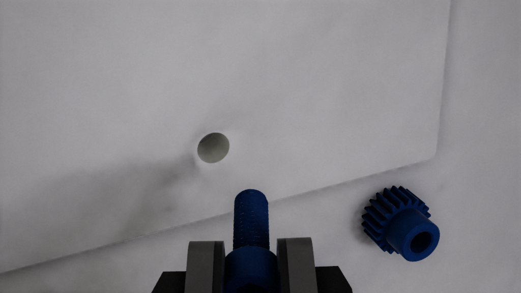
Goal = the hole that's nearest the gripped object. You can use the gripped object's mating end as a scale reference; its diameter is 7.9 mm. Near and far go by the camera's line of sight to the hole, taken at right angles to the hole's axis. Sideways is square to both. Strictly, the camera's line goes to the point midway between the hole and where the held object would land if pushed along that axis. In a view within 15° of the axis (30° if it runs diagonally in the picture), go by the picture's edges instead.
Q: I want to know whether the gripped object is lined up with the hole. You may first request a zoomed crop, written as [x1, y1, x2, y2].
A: [90, 0, 360, 270]
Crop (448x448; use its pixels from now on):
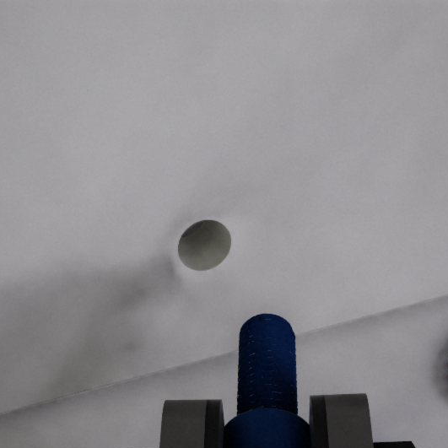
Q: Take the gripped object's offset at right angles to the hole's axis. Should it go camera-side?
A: Yes.
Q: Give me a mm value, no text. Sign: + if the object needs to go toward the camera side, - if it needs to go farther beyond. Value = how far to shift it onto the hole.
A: 1.5
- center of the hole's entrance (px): [205, 246]
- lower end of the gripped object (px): [267, 334]
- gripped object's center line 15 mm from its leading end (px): [267, 412]
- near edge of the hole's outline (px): [190, 226]
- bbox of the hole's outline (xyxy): [178, 220, 230, 270]
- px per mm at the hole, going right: 6.1
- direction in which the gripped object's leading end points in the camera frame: [-0.01, -0.60, 0.80]
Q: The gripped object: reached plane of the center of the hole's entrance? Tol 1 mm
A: no
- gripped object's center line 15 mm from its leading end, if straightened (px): [309, 390]
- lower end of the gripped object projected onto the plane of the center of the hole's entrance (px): [206, 254]
